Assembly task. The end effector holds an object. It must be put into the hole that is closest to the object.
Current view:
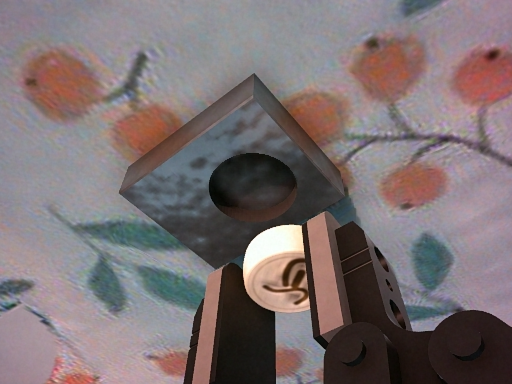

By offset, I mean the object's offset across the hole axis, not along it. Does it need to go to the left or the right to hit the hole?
left

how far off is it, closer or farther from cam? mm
farther, 4 mm

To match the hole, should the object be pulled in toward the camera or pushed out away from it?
Pulled in

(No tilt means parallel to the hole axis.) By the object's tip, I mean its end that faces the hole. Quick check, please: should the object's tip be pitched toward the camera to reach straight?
Yes

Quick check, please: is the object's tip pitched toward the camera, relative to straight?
No

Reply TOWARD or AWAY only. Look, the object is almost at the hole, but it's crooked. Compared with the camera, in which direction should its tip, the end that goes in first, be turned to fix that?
TOWARD
